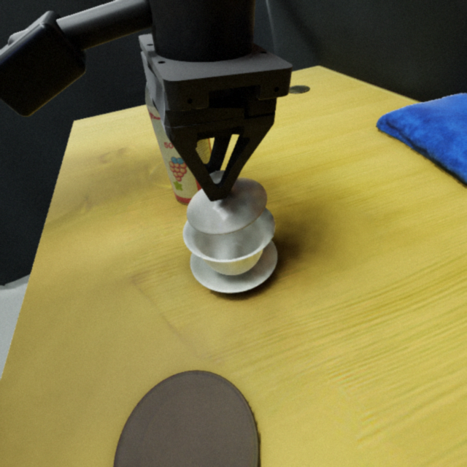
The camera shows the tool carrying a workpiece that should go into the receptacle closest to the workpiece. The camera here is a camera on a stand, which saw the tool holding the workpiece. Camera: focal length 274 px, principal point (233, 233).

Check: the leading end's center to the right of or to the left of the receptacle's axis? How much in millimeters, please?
Right, 1 mm
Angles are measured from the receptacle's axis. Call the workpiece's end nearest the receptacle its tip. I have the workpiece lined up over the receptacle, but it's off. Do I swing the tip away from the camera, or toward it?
Toward the camera.
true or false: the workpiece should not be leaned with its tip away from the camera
true
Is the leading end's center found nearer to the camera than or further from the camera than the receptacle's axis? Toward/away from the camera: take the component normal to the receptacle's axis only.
Further
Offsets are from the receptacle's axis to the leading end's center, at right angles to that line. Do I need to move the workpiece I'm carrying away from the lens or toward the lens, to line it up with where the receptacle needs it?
I need to move it toward the lens.
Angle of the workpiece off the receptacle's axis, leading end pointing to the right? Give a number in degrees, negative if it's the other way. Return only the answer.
+8
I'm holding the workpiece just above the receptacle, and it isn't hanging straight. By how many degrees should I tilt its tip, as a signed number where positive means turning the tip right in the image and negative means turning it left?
-8°
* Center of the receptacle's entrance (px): (228, 226)
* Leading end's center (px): (226, 204)
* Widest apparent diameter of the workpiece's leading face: 83 px
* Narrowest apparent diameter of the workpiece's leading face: 53 px
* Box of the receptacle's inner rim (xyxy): [186, 199, 272, 259]
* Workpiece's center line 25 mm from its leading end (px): (218, 182)
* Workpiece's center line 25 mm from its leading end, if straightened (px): (222, 181)
